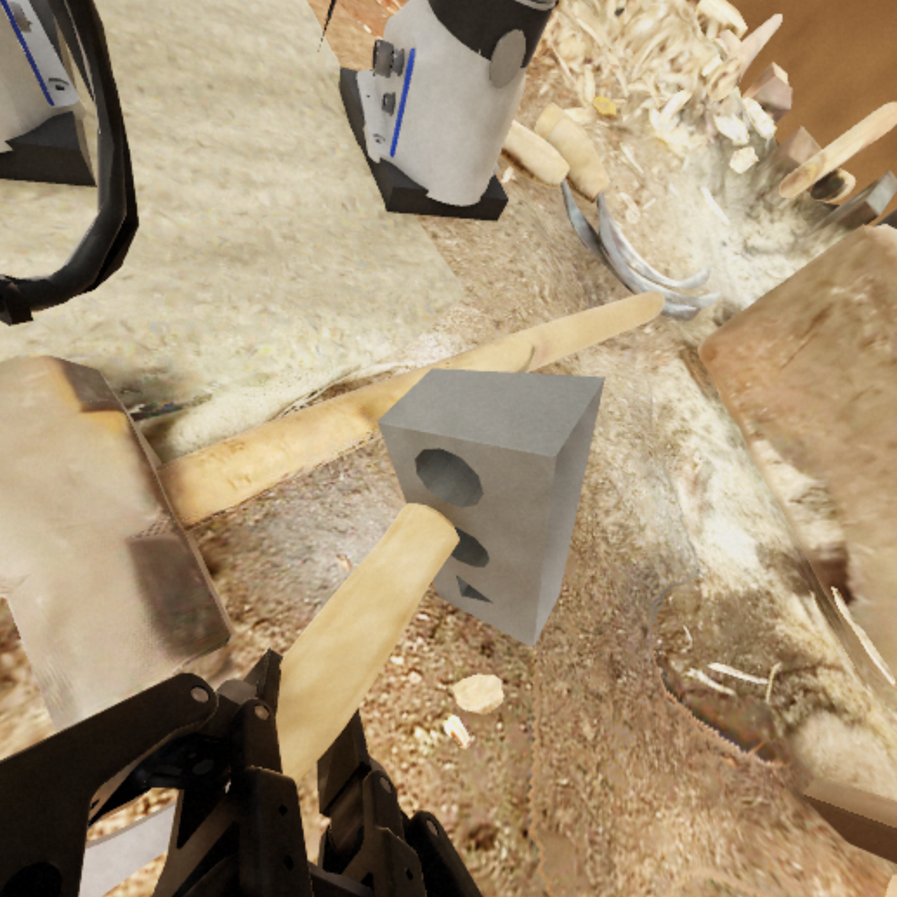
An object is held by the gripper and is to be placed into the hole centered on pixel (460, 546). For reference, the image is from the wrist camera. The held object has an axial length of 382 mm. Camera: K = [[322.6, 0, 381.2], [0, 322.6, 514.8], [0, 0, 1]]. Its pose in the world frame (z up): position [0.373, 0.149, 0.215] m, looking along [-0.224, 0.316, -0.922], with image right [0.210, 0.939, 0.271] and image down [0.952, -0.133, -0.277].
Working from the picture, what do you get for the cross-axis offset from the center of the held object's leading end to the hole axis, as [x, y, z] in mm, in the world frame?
[19.1, 15.3, -17.9]

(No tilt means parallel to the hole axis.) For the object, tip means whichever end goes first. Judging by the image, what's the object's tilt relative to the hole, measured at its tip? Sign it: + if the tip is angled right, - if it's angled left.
-1.9°

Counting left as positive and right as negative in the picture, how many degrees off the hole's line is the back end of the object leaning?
-1.9°

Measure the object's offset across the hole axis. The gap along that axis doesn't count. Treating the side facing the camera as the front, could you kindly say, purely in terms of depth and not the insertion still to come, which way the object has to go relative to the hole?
Toward the back

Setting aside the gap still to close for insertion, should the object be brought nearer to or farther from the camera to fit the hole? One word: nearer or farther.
farther

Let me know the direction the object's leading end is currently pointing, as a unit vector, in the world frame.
[-0.66, 0.75, 0.07]

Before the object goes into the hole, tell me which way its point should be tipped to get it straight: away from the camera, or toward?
Away

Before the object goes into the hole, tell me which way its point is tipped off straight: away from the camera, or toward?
Toward

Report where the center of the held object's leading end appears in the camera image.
[432, 522]

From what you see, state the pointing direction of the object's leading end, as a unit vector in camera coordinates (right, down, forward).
[0.58, -0.75, 0.32]

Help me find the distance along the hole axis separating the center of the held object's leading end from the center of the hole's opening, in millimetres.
9.6 mm

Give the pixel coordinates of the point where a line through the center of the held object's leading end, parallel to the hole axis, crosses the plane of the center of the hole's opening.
[442, 508]

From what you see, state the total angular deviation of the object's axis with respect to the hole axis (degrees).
4.8°
